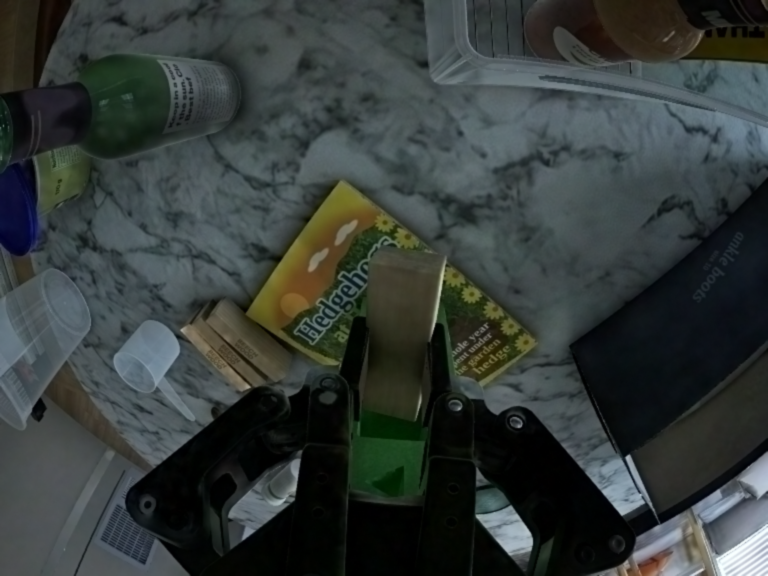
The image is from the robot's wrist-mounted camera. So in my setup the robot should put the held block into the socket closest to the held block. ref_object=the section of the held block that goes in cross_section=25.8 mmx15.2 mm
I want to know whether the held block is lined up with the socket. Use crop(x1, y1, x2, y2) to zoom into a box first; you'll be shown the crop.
crop(230, 180, 530, 480)
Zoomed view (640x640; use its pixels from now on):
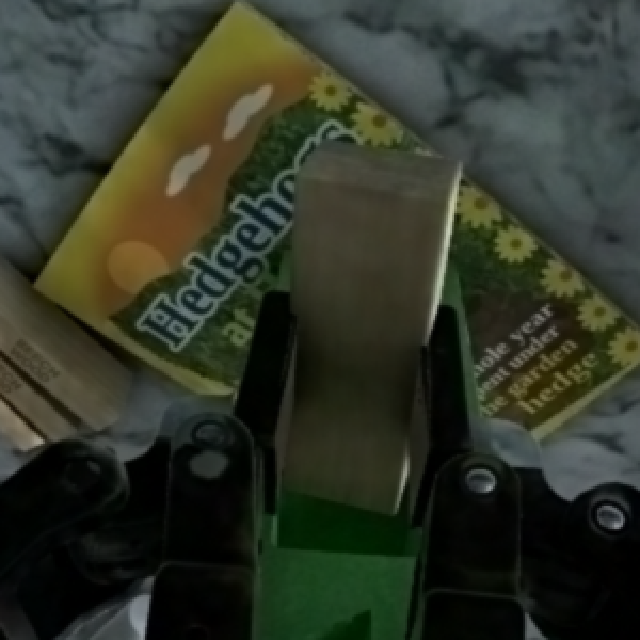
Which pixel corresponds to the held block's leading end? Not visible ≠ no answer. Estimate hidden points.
(347, 480)
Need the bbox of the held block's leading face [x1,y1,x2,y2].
[282, 445, 409, 518]
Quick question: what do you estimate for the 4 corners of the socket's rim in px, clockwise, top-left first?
(278, 474), (418, 483), (422, 557), (269, 548)
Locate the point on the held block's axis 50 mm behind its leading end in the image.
(362, 296)
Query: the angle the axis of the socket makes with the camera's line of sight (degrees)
39°
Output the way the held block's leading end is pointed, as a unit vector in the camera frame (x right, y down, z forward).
[-0.04, 0.87, 0.50]
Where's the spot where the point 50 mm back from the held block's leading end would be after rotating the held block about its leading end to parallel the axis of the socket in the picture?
(367, 296)
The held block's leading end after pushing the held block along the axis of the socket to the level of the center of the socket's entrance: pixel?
(346, 482)
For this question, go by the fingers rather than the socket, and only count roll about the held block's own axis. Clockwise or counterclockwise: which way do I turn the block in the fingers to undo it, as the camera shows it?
counterclockwise
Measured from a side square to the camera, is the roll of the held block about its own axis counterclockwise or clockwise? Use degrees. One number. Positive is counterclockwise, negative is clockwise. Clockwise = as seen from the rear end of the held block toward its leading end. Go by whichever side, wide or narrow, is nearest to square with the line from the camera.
-12
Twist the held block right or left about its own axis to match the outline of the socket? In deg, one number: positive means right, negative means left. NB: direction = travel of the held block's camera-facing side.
14
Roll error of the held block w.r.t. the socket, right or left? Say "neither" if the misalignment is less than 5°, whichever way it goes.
Left
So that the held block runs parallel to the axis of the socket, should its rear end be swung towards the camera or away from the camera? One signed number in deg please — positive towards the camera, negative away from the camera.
0
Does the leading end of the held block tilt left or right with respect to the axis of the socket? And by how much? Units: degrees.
Right, 1°
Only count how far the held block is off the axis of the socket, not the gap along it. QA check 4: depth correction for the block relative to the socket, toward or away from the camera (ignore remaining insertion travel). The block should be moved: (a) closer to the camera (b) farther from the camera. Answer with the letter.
a
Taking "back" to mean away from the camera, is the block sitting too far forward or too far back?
too far back
